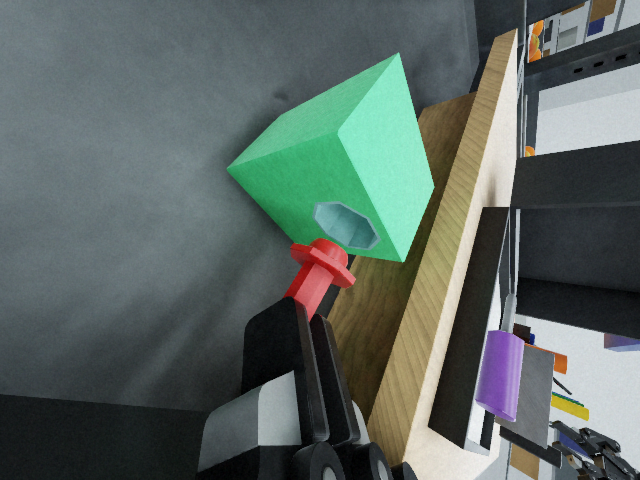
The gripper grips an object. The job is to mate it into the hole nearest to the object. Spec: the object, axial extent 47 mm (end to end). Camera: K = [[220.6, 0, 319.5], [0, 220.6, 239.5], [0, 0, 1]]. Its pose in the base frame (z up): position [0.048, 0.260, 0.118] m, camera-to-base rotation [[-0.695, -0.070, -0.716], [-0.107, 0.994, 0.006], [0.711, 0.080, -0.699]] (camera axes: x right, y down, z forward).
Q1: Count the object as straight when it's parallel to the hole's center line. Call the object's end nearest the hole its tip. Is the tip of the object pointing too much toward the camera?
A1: Yes
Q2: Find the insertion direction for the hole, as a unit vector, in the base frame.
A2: [-0.57, -0.82, 0.00]
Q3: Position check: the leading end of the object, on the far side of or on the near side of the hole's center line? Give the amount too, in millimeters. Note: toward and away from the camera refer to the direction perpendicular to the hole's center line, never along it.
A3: near side, 2.8 mm
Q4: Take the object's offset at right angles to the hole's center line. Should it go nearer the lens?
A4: No
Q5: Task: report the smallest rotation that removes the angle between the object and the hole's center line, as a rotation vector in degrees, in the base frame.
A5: [2, -2, -3]
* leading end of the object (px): (331, 248)
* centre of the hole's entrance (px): (344, 227)
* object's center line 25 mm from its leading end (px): (300, 301)
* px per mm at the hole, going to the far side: 1.1
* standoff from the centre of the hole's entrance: 13.5 mm
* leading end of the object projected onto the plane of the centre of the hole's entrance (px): (345, 224)
